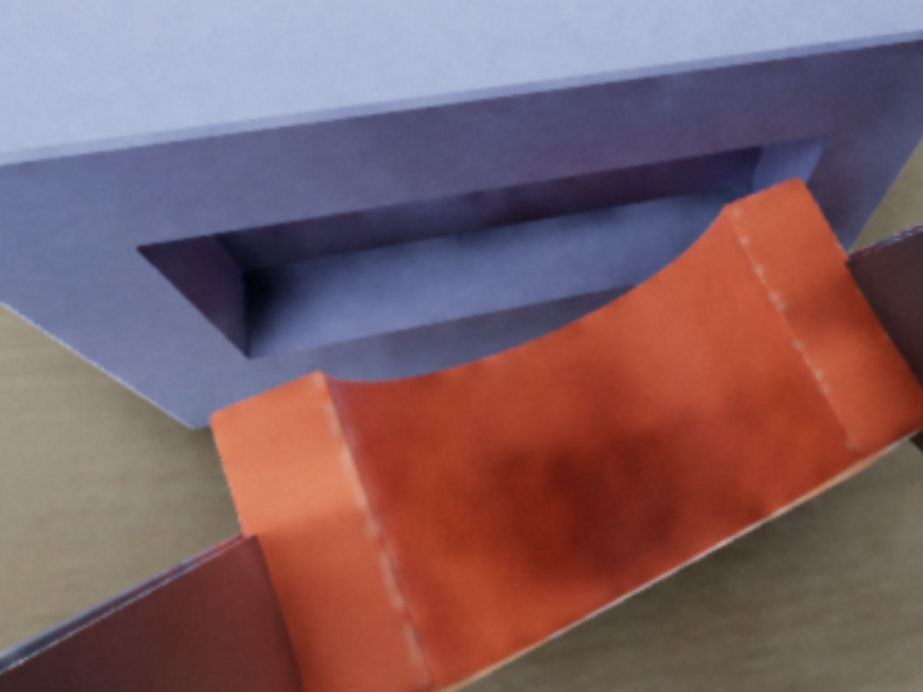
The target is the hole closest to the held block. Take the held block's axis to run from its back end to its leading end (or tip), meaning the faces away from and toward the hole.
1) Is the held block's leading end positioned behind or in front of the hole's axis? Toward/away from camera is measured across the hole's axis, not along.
behind
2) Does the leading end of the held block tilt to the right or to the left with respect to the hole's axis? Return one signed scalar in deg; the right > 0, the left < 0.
-12
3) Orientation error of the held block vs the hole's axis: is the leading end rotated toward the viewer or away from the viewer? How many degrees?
toward, 1°
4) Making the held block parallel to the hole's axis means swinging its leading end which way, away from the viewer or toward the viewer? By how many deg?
away, 1°
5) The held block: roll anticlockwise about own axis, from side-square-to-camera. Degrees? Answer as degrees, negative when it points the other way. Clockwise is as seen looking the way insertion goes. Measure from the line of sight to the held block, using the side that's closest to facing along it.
-6
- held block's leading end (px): [539, 323]
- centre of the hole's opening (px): [523, 253]
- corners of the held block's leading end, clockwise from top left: [204, 408], [800, 172], [753, 268], [287, 469]
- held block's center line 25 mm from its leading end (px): [634, 538]
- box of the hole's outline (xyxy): [133, 134, 830, 359]
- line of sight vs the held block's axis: 73°
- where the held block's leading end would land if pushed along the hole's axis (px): [527, 260]
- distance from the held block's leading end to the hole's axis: 2.2 mm
